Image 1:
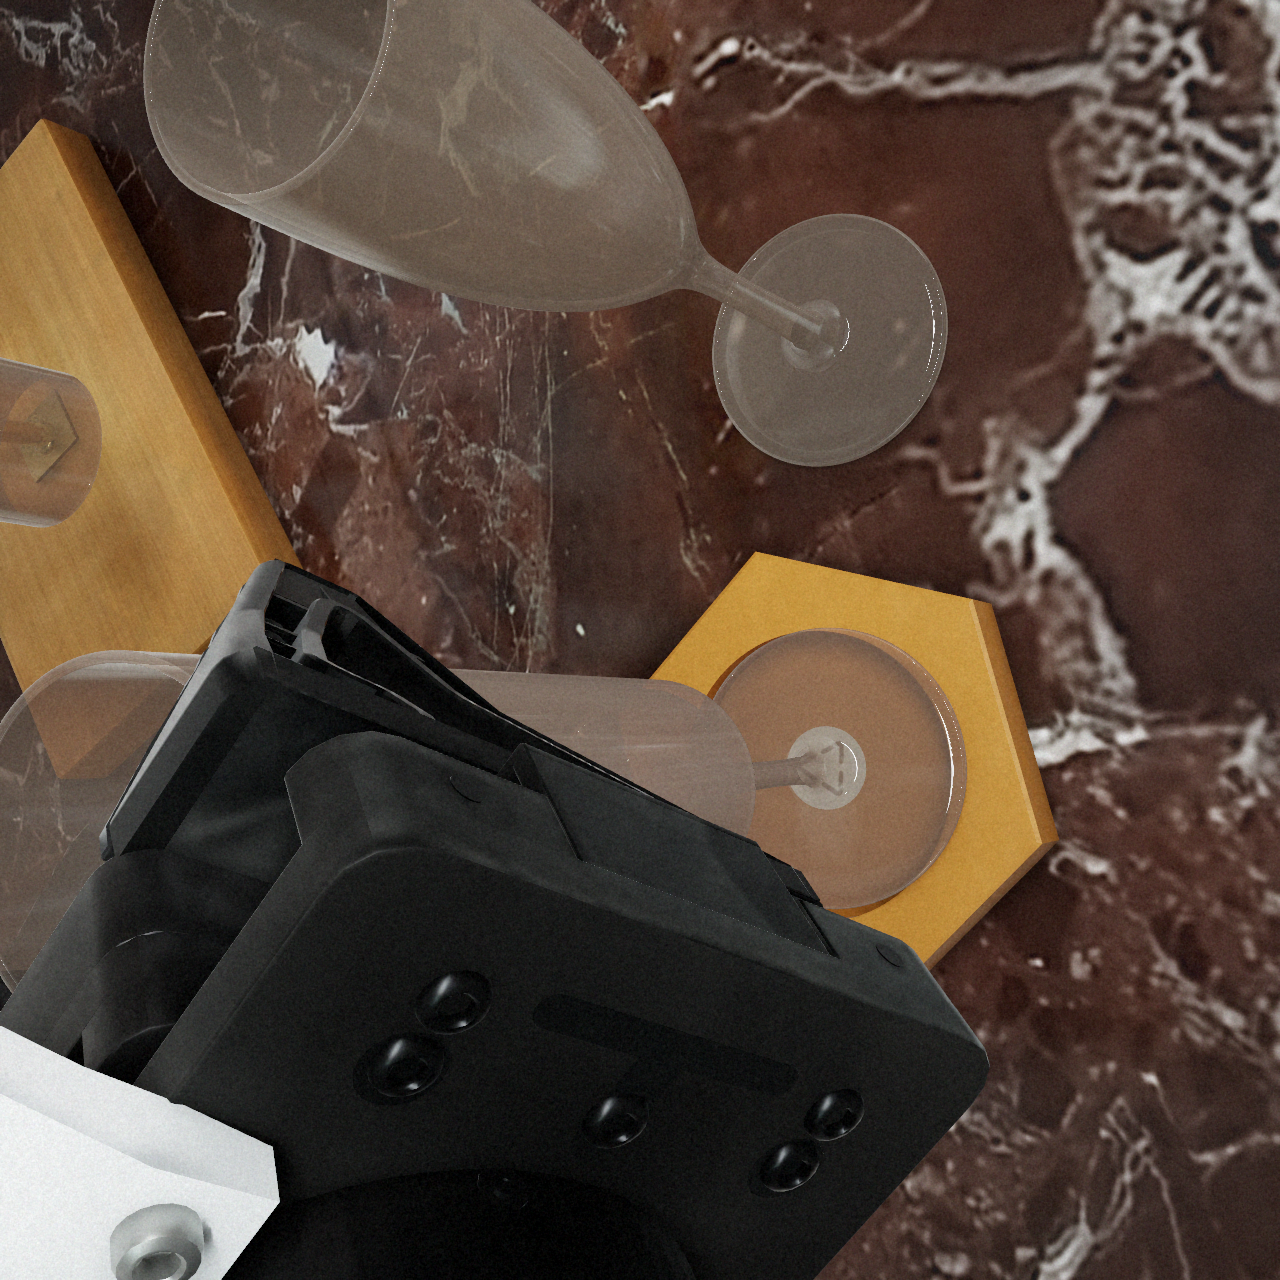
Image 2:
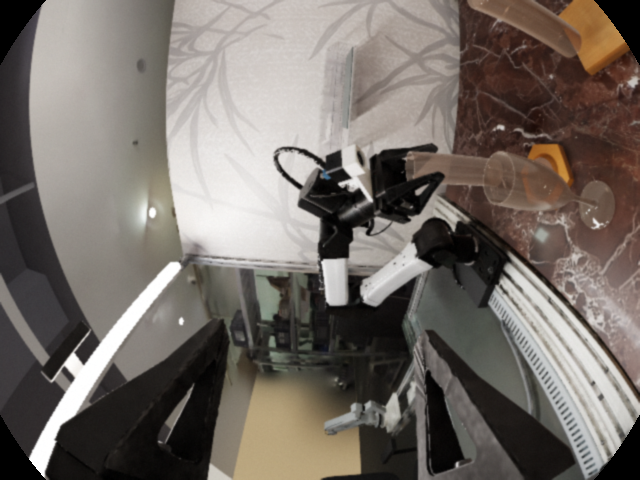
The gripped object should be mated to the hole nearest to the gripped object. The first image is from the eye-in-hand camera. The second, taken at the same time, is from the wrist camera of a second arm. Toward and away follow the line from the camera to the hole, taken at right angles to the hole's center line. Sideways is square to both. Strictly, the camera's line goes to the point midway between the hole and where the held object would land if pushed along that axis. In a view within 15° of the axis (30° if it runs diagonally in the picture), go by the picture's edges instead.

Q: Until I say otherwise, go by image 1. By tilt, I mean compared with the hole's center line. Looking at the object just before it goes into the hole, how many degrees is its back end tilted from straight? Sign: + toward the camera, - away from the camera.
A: +5°

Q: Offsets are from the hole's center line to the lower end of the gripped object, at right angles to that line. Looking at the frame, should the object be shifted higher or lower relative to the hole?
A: Lower

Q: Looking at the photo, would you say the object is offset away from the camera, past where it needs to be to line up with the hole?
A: No

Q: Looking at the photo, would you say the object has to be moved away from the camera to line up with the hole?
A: Yes
